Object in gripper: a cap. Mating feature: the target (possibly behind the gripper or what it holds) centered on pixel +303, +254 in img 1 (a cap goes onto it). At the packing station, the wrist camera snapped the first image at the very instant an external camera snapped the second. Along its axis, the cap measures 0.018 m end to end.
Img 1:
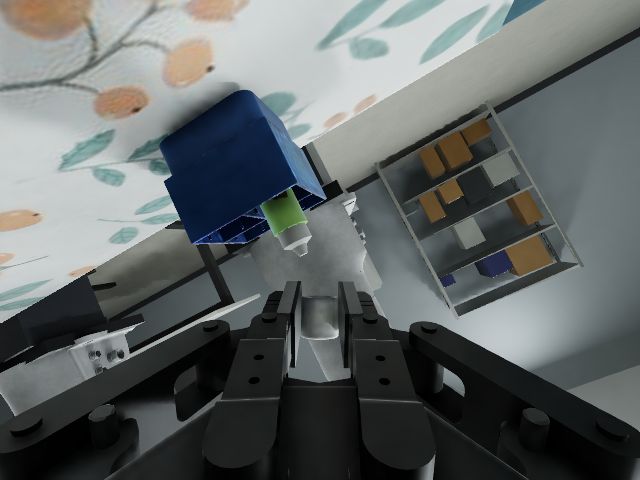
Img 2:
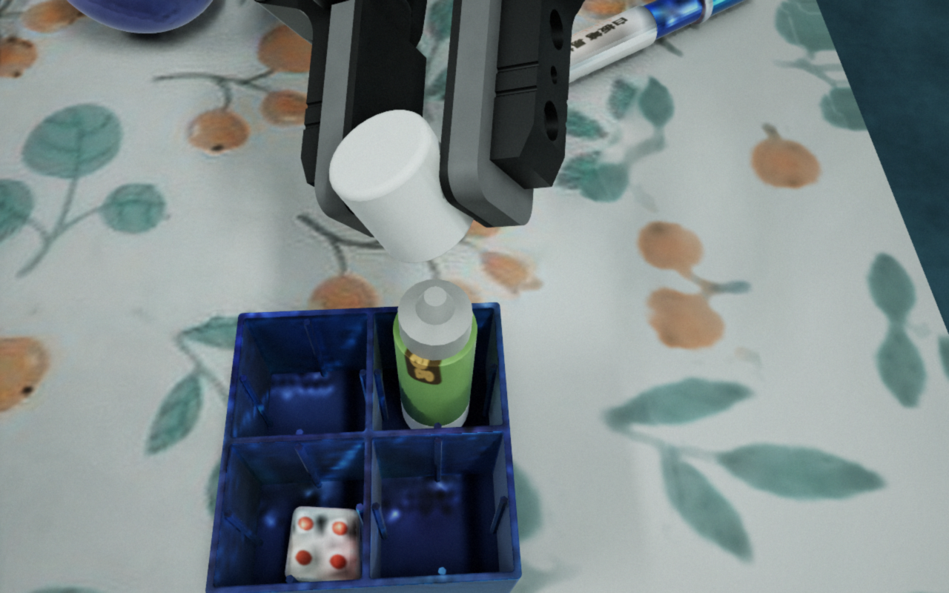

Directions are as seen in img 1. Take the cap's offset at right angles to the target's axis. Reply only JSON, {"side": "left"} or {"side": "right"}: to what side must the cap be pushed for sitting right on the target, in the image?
{"side": "right"}
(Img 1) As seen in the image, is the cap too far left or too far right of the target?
Too far left
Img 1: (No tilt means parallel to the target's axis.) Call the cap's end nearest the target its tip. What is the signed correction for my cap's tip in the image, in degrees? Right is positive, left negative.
-27°
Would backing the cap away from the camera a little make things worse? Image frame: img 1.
No
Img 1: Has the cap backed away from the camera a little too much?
No
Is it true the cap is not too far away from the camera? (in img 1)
Yes
